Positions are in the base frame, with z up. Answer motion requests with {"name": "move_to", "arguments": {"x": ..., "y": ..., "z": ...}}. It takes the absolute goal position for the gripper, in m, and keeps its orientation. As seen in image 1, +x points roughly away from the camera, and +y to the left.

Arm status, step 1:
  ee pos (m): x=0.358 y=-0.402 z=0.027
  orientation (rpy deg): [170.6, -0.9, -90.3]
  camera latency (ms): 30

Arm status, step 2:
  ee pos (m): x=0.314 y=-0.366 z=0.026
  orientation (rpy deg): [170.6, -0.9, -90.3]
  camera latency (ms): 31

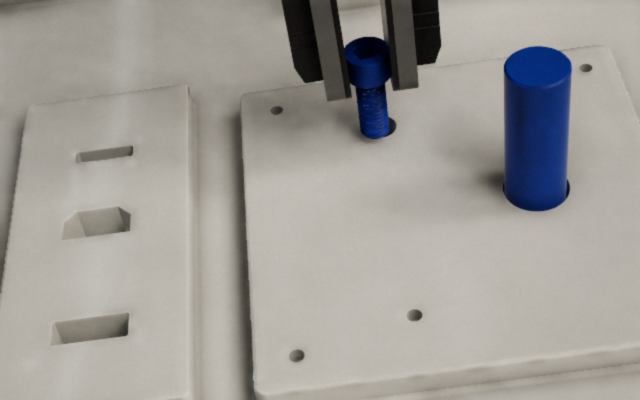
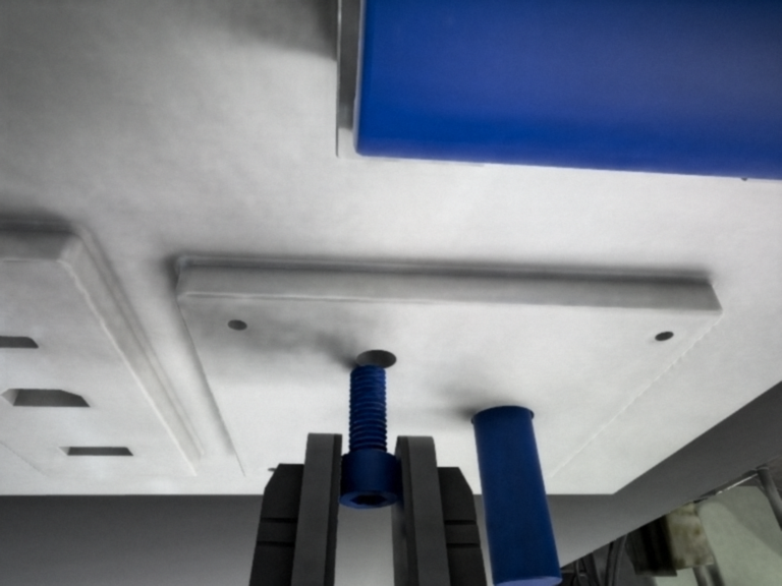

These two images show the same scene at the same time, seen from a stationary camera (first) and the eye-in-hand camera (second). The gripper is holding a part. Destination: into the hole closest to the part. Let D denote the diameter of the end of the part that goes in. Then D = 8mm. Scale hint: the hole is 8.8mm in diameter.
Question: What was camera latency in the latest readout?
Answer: 31 ms
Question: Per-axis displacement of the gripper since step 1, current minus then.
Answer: x=-0.044 y=0.036 z=-0.001
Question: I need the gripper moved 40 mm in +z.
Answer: {"name": "move_to", "arguments": {"x": 0.314, "y": -0.366, "z": 0.066}}
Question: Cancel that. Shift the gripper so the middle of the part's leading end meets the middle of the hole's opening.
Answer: {"name": "move_to", "arguments": {"x": 0.317, "y": -0.368, "z": 0.024}}
